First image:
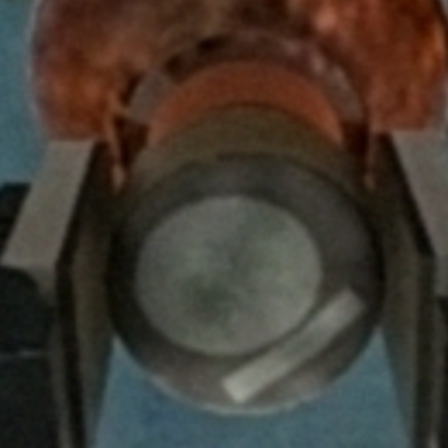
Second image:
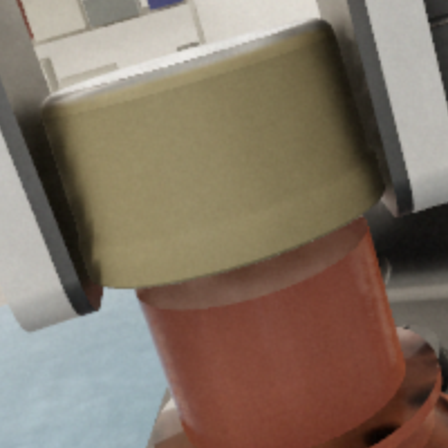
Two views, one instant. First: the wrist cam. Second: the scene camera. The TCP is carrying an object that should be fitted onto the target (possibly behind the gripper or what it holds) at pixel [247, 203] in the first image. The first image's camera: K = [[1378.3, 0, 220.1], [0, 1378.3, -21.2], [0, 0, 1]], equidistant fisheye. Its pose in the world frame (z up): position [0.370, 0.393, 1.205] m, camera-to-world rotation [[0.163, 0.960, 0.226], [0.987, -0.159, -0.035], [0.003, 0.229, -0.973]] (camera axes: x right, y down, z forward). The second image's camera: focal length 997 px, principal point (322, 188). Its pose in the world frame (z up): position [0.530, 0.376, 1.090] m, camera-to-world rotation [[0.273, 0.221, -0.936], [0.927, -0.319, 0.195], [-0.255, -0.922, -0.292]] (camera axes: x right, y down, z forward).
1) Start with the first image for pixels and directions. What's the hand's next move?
Tilt the object's tail end 5° to the far side, pivoting on its leading end. Shift the object 2.5 mm to the near side. Then guide it straight on.
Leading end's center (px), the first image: (244, 235)
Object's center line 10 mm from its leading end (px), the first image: (245, 265)
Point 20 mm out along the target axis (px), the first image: (251, 277)
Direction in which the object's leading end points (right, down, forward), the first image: [0.00, -0.14, 0.99]
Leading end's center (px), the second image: (238, 228)
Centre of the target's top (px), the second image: (250, 252)
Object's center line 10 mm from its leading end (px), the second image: (209, 134)
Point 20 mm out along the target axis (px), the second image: (194, 68)
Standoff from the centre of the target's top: 3.7 mm
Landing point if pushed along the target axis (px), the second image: (248, 261)
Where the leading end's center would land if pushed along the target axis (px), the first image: (243, 223)
